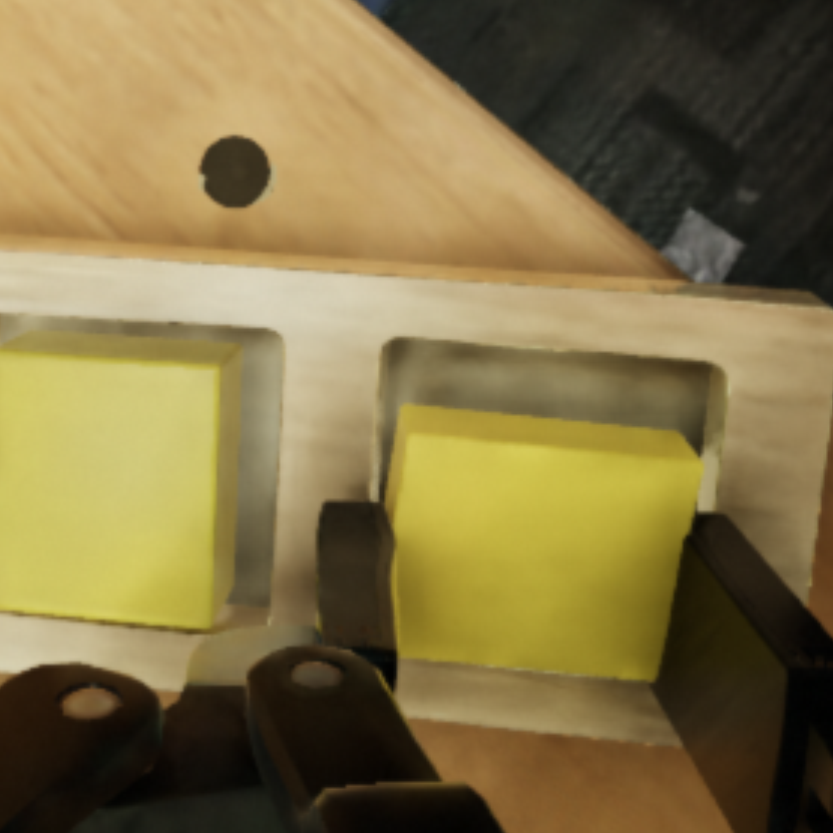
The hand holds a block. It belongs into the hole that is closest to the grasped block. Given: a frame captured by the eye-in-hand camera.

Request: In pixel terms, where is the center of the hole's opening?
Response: (538, 510)
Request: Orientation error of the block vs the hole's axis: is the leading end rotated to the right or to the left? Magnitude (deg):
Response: Left, 8°
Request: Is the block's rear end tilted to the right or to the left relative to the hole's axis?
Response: Right
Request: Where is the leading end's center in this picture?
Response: (520, 523)
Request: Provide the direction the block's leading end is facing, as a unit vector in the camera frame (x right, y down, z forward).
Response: [0.00, -0.27, 0.96]
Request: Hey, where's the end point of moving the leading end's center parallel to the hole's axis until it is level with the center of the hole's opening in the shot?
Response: (519, 514)
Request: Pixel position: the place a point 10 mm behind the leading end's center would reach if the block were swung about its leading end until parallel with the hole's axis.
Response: (521, 547)
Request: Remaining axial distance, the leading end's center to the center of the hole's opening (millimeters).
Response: Can't tell exactly when looking along the axis: about 0 to 17 mm. A look from the side would help.
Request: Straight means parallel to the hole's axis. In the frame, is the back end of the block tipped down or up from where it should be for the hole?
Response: down
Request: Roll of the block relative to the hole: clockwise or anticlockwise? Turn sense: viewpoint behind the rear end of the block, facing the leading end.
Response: Clockwise
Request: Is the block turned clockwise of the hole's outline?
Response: Yes.
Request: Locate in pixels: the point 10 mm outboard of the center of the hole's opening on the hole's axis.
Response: (541, 534)
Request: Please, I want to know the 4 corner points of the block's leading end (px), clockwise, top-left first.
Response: (394, 401), (679, 429), (639, 639), (366, 613)
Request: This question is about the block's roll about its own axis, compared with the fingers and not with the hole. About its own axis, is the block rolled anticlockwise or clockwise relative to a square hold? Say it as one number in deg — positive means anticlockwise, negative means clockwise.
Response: -4
